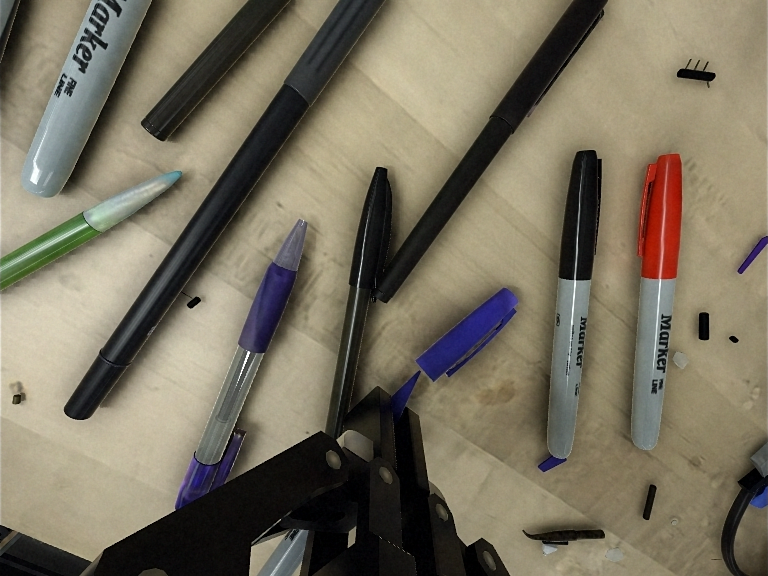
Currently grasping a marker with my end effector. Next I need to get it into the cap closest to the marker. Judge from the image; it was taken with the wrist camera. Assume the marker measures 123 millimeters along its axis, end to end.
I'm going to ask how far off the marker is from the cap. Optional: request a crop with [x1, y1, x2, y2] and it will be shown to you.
[350, 330, 450, 430]
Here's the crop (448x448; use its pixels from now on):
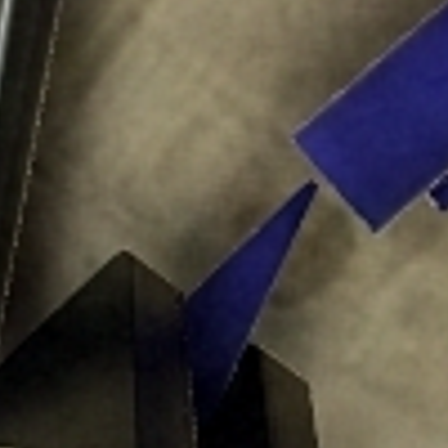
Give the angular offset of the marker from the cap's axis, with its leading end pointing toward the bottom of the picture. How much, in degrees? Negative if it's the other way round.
-13
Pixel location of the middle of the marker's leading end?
[314, 182]
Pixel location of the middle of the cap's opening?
[332, 185]
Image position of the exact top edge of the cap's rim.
[298, 145]
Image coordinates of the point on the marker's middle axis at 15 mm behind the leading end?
[215, 320]
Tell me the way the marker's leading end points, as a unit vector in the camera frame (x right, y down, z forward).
[0.60, -0.79, 0.13]
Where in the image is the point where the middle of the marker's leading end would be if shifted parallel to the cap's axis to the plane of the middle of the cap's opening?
[323, 174]
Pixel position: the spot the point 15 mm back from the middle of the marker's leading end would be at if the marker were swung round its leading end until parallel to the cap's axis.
[188, 293]
